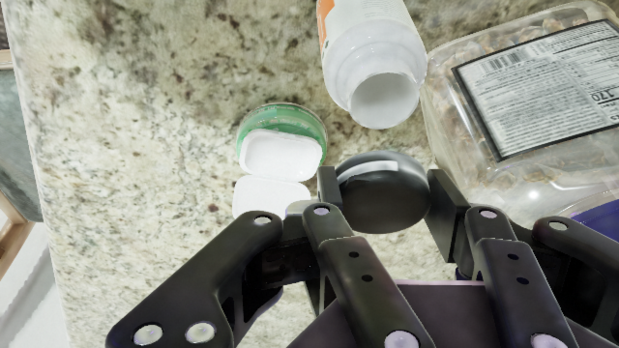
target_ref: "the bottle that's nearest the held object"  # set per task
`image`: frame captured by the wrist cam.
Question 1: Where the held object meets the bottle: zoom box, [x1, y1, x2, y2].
[250, 40, 460, 250]
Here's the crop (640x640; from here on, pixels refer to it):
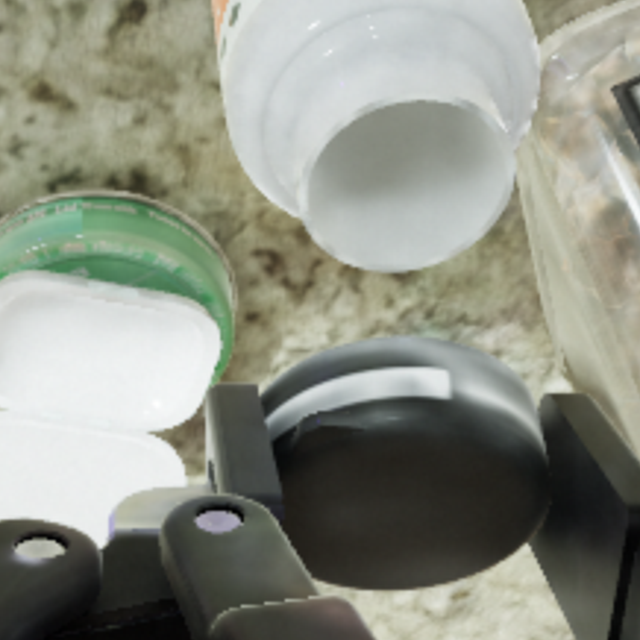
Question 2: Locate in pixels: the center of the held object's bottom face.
(388, 432)
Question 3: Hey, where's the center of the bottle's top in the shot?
(406, 187)
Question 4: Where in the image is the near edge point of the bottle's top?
(386, 96)
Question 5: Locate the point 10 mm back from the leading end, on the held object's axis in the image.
(395, 490)
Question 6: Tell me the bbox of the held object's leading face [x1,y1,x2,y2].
[245, 334, 536, 513]
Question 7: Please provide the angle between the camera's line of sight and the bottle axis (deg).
37
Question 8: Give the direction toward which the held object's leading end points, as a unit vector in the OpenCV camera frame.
[0.03, -0.77, 0.64]
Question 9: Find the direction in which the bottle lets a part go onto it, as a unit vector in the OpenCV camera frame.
[-0.04, -0.72, 0.70]
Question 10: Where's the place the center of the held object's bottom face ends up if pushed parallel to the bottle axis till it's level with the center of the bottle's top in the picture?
(358, 286)
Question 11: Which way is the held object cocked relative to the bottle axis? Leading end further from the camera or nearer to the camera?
nearer
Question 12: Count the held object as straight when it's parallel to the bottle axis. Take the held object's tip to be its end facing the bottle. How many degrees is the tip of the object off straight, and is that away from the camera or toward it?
3°, toward the camera
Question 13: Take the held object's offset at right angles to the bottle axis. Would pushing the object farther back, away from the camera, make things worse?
Yes
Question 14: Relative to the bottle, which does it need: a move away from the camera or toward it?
toward
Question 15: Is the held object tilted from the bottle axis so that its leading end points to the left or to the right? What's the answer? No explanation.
right
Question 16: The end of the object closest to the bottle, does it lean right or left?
It leans right.
